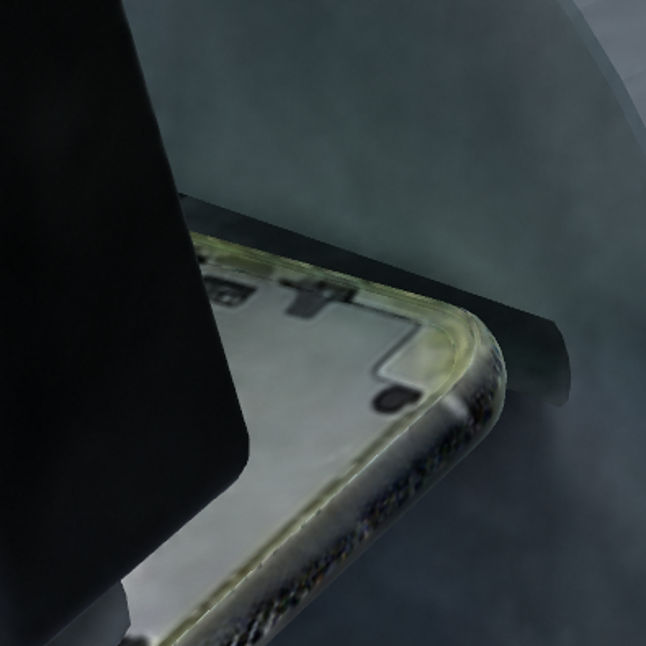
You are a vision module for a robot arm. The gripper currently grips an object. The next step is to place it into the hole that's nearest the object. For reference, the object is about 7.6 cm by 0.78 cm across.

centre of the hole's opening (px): [308, 276]
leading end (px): [278, 270]
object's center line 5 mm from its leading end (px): [247, 297]
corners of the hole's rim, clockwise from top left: [73, 156], [565, 325], [575, 413], [87, 234]
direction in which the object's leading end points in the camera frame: [0.61, -0.55, 0.57]
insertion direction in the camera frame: [0.70, -0.37, 0.60]
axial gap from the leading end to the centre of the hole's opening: 2.7 mm
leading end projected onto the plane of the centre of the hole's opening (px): [297, 261]
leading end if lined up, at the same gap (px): [289, 285]

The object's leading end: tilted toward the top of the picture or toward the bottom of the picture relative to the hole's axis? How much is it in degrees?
up, 12°

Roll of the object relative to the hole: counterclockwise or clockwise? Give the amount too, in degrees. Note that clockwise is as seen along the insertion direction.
clockwise, 1°

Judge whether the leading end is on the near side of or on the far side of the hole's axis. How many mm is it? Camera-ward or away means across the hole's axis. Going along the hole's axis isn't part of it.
far side, 0.6 mm
